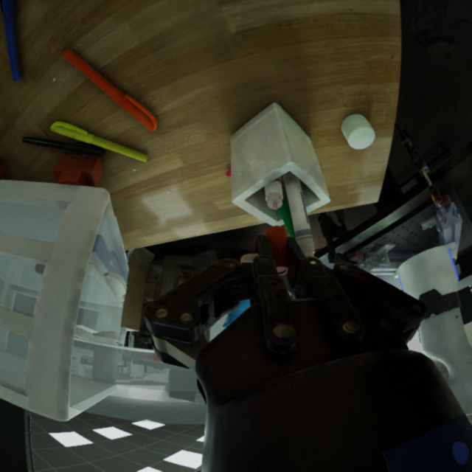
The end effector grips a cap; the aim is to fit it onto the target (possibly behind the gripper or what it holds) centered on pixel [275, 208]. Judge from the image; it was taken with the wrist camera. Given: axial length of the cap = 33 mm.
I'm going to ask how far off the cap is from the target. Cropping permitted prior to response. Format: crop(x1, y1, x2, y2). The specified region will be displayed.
crop(210, 190, 310, 290)
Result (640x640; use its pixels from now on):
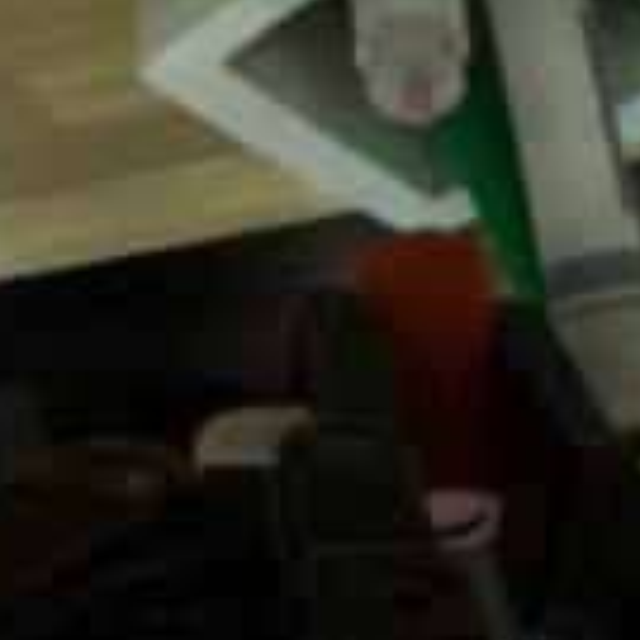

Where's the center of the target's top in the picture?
(420, 119)

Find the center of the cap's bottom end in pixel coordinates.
(420, 269)

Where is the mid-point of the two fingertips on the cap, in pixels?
(416, 369)

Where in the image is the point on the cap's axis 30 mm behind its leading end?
(442, 496)

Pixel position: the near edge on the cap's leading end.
(414, 226)

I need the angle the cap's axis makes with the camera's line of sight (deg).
53 degrees

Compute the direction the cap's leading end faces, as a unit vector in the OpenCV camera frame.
[0.02, -0.80, 0.60]

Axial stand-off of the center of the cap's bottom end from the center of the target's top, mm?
18.7 mm

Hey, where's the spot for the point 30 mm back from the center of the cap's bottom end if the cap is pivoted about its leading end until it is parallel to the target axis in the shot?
(446, 511)

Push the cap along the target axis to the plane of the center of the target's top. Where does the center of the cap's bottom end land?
(404, 138)

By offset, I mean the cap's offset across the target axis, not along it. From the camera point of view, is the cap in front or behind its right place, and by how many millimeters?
Behind, 3.6 mm

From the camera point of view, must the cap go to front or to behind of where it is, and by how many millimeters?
To front, 3.6 mm

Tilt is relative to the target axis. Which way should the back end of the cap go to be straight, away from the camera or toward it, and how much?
Away from the camera, 7 degrees.

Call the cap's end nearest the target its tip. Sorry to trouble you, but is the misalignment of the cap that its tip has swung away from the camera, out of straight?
Yes

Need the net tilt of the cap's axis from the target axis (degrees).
7 degrees
